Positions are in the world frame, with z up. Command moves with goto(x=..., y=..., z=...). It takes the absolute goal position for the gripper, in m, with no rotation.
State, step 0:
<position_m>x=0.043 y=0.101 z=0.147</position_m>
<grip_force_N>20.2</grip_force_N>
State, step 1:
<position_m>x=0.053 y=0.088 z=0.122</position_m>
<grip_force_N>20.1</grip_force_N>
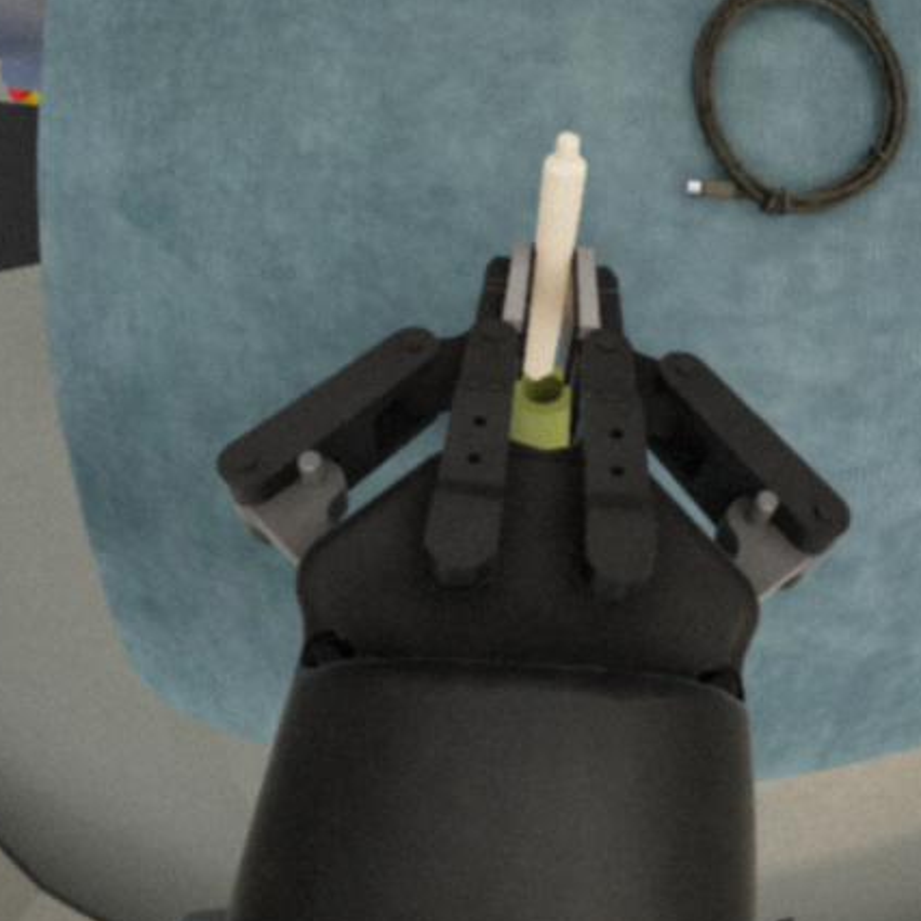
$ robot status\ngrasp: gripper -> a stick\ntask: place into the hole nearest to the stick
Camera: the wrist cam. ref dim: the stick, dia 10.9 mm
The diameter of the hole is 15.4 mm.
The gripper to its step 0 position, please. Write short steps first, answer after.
Now at x=0.053 y=0.088 z=0.122
Move by x=-0.010 y=0.013 z=0.025
x: 0.053 - 0.010 = 0.043
y: 0.088 + 0.013 = 0.101
z: 0.122 + 0.025 = 0.147
Final answer: goto(x=0.043, y=0.101, z=0.147)
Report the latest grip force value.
20.1 N
